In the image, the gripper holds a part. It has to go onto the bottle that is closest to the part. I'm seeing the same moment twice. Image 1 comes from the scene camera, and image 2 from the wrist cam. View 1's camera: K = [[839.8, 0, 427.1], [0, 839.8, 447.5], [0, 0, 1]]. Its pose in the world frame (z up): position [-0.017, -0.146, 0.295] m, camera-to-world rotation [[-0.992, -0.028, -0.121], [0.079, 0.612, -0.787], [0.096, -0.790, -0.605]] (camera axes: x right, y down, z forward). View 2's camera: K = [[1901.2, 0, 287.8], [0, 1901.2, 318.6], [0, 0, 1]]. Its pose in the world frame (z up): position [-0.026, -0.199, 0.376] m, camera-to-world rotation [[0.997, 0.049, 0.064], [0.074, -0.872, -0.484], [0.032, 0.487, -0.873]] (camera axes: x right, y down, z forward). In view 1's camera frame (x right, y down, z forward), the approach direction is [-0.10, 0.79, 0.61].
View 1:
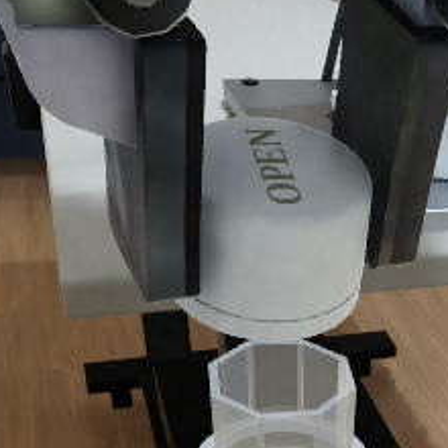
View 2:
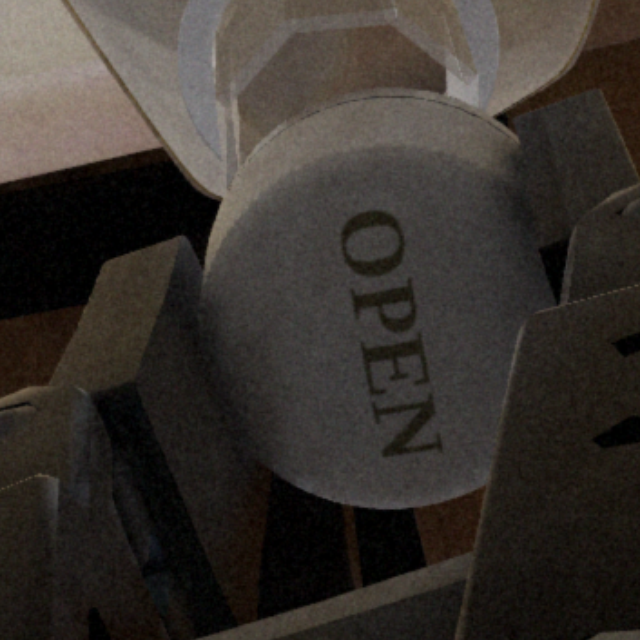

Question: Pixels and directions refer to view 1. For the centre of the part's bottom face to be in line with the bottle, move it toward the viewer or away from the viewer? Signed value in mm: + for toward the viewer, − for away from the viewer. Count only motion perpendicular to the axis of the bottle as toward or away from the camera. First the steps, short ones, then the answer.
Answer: View 1: leading end at (264, 279), bottle at (282, 375)
View 2: leading end at (389, 263), bottle at (349, 137)
Let g be the gap along the axis, d the offset away from view 1's camera, and s the offset to the right in view 1
s ≈ -2.6 mm
In view 1 it looks 15.8 mm out along the axis: 0.84 g + 0.54 d + 0.01 s = 15.8
In view 2 it looks 11.3 mm out along the axis: 0.41 g + 0.9 d - 0.14 s = 11.3
Solving: g = 15.6 mm, d = 5.0 mm
So: 5.0
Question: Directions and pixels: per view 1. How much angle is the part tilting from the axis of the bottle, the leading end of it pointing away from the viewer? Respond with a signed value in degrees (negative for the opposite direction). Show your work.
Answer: If it were straight, the part would be seen about 63° from end-on
It's seen about 52° from end-on
Its rear end leans 63 - 52 = 11° toward the viewer, so its leading end points away from the viewer
So: 11
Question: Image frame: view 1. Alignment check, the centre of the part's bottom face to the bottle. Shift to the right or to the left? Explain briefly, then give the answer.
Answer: Leading end at (264, 279), bottle at (282, 375)
Gap along the axis ≈ 15.5 mm
Pushed straight on, it lands at (266, 359)
Its miss has a component of 15.1 px to the left
Scale that way ≈ 5.86 px/mm
Offset = 15.1 / 5.86 = 2.6 mm
So: Right
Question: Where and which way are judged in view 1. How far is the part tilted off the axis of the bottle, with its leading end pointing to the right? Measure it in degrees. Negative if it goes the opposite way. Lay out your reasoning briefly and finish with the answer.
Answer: Leading end at (264, 279)
20 mm back along its center line: (273, 170)
If it were straight, that would be at (262, 157)
The difference has a component of 10.8 px to the right
At about 6.86 px/mm, that's 10.8 / 6.86 = 1.6 mm
Its rear end leans asin(1.6 / 20) = 5° that way, so its leading end points to the left
So: -5
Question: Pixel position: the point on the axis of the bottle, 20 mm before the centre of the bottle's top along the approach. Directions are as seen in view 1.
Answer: (281, 268)
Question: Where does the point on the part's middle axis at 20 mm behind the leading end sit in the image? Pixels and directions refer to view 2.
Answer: (389, 336)
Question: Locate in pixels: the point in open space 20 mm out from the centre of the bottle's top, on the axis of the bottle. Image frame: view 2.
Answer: (363, 234)
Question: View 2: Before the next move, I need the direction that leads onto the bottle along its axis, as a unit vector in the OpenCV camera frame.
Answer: [-0.03, -0.49, 0.87]
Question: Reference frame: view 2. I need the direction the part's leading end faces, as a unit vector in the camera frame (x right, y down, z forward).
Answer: [0.05, -0.30, 0.95]
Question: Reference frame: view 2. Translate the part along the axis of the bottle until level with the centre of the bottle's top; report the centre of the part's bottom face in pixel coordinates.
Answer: (376, 187)
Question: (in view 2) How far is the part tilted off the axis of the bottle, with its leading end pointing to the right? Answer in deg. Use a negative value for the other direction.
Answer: 3
